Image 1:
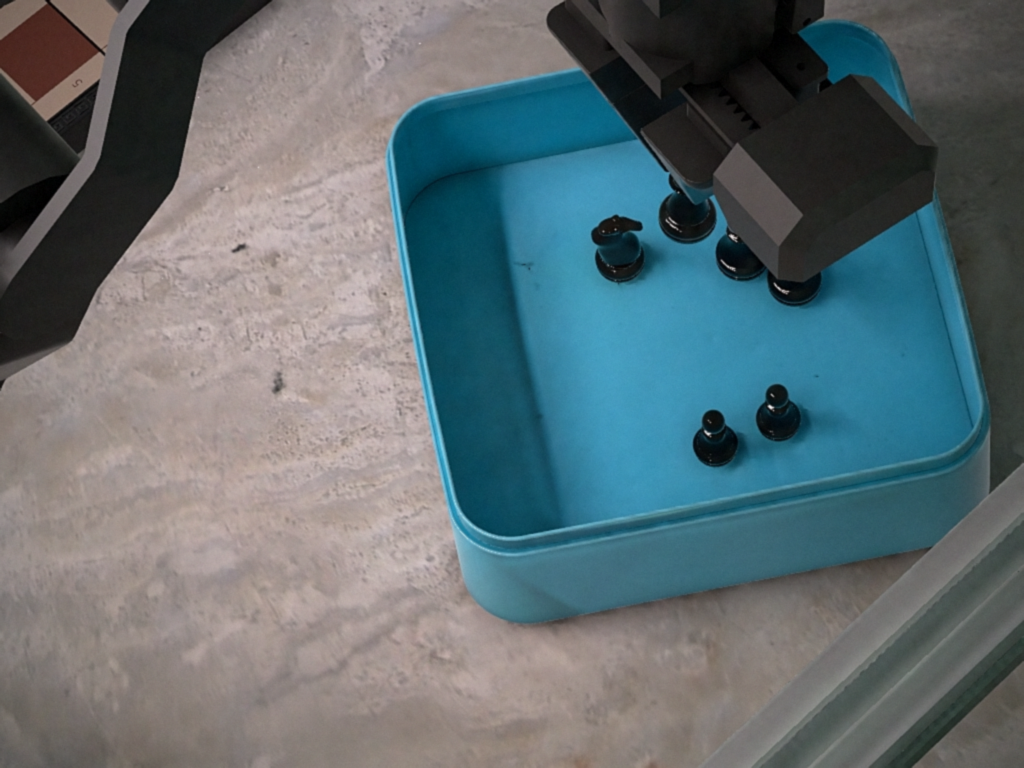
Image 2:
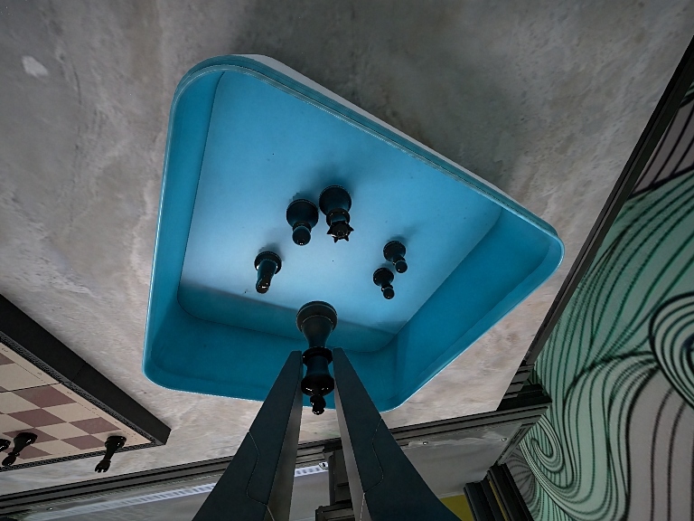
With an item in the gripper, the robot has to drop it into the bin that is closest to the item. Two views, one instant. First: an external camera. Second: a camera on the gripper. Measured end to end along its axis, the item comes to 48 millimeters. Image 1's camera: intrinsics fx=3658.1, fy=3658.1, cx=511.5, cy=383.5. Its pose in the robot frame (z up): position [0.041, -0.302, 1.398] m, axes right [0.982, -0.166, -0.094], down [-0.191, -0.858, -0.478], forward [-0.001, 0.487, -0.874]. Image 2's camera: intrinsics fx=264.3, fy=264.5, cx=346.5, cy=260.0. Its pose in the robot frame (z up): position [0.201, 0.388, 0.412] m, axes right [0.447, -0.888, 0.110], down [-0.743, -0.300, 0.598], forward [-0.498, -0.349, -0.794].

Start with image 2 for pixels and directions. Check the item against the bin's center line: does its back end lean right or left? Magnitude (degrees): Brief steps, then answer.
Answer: Leading end at (317, 315)
30 mm back along its center line: (317, 368)
If it were straight, that would be at (318, 371)
The difference has a component of 0.4 px left
At about 2.49 px/mm, that's 0.4 / 2.49 = 0.2 mm
Its back end leans asin(0.2 / 30) = 0° that way
So: 0 deg
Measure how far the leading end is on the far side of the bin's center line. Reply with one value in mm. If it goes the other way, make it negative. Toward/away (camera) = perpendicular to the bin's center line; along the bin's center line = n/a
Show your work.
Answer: Image 2: leading end at (317, 315), bin at (340, 325)
Image 1: leading end at (687, 221), bin at (678, 270)
Let g be the gap along the axis, d the offset away from image 2's camera, and s the offset to the right in image 2
s ≈ -11.6 mm
In image 2 it looks -6.0 mm out along the axis: 0.78 g + 0.63 d + 0.03 s = -6.0
In image 1 it looks 16.4 mm out along the axis: 0.51 g - 0.47 d - 0.72 s = 16.4
Solving: g = 3.5 mm, d = -13.3 mm
So: -13.3
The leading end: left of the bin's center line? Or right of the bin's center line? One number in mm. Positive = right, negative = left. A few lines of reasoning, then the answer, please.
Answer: Leading end at (317, 315), bin at (340, 325)
Gap along the axis ≈ 3.5 mm
Pushed straight in, it lands at (316, 310)
Its miss has a component of 22.1 px left
Scale that way ≈ 1.91 px/mm
Offset = 22.1 / 1.91 = 11.6 mm
So: -11.6
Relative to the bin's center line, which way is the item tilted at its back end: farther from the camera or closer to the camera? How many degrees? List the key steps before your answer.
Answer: If it were straight, the item would be seen about 48° from end-on
It's seen about 44° from end-on
Its back end leans 48 - 44 = 4° closer to the camera, so its leading end points farther from the camera
So: closer, 4 deg
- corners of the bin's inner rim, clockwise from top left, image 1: (380, 107), (881, 10), (997, 444), (460, 548)
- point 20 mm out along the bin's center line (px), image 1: (675, 240)
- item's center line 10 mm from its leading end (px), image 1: (687, 204)
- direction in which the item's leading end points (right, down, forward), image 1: [0.03, 0.53, 0.85]
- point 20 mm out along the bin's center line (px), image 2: (343, 358)
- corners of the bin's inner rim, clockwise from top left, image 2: (182, 30), (582, 249), (388, 415), (140, 387)
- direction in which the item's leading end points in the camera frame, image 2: [-0.10, -0.53, 0.84]
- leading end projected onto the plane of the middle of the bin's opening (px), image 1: (688, 226)
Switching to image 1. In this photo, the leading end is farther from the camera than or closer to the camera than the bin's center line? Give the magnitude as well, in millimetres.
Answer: farther, 16.9 mm
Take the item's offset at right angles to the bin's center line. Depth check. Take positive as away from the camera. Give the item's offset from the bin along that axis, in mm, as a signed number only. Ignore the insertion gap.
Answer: +16.9
